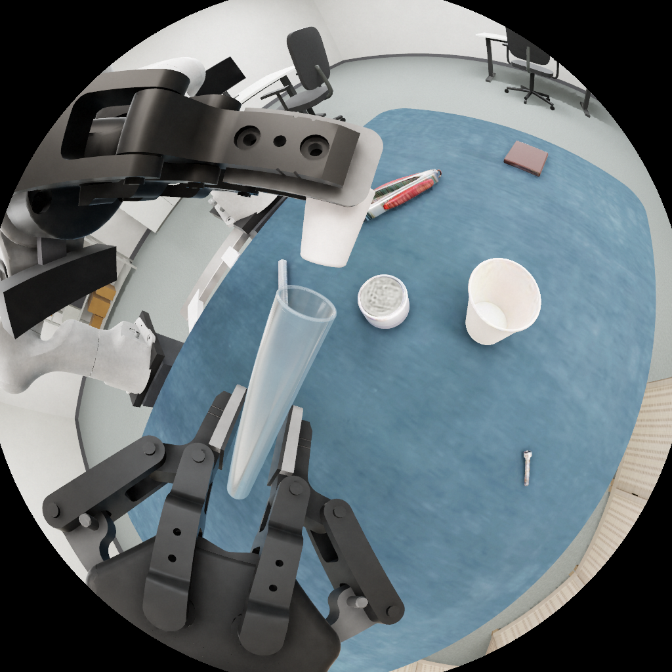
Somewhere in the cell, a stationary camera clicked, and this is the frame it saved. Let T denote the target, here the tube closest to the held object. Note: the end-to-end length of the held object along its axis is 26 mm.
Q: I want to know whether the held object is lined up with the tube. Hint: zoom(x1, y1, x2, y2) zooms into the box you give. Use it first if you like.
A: zoom(210, 140, 400, 330)
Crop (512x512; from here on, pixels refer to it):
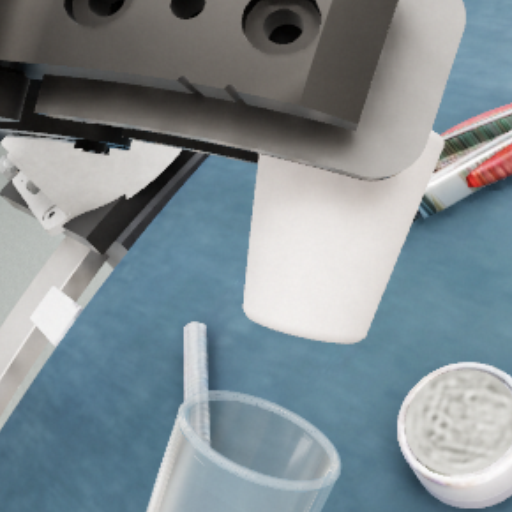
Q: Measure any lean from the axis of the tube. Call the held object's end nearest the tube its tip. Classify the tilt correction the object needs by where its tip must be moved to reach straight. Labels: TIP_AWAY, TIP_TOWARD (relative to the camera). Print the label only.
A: TIP_AWAY
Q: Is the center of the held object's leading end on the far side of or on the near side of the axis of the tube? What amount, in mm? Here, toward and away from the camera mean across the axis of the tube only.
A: far side, 5.2 mm
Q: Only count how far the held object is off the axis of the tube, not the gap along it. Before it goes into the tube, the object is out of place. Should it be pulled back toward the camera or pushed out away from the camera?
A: Pulled back
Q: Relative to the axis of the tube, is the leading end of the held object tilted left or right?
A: right
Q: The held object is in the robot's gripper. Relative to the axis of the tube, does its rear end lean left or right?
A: left
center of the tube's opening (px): (262,432)
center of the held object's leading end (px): (303,325)
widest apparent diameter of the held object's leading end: 127 px
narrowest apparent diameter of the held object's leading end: 23 px
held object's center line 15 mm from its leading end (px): (333,205)
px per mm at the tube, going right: 8.2
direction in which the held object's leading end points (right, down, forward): [-0.24, 0.86, 0.45]
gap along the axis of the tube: 12.9 mm
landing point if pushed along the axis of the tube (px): (265,415)
